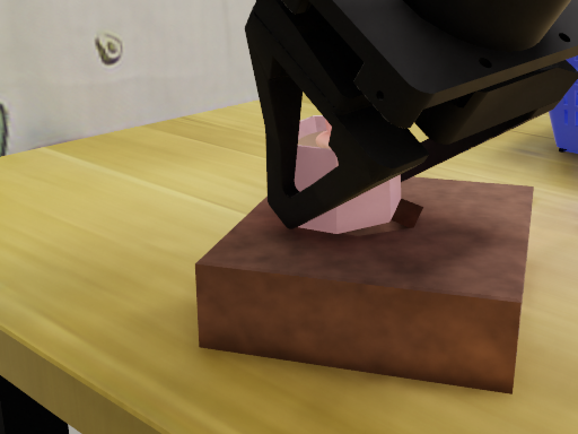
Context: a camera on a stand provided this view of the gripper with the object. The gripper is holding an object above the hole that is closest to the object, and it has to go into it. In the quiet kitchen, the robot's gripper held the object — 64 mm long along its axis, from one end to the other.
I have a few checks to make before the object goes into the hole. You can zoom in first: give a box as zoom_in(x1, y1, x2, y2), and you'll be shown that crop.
zoom_in(240, 40, 510, 310)
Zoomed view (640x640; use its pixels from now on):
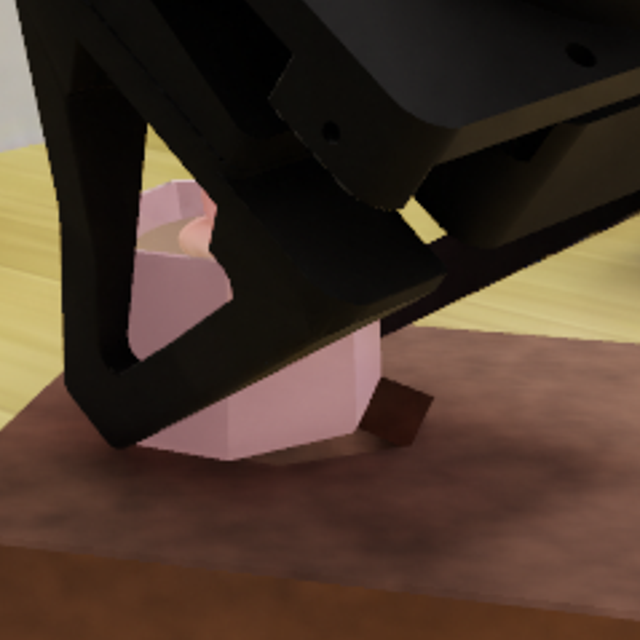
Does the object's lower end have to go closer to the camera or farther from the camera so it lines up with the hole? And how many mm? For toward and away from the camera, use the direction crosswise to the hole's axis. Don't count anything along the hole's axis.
4.0 mm farther
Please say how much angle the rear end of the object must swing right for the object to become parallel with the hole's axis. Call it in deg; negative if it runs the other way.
3
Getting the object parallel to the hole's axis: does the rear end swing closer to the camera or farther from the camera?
farther
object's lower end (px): (232, 399)
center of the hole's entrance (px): (275, 406)
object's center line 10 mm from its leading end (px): (229, 341)
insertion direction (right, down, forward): [0.01, 0.94, 0.34]
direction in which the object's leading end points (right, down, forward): [0.06, 0.92, 0.39]
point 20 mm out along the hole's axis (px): (277, 288)
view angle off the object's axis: 67 degrees
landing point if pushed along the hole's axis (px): (232, 413)
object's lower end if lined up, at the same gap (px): (275, 391)
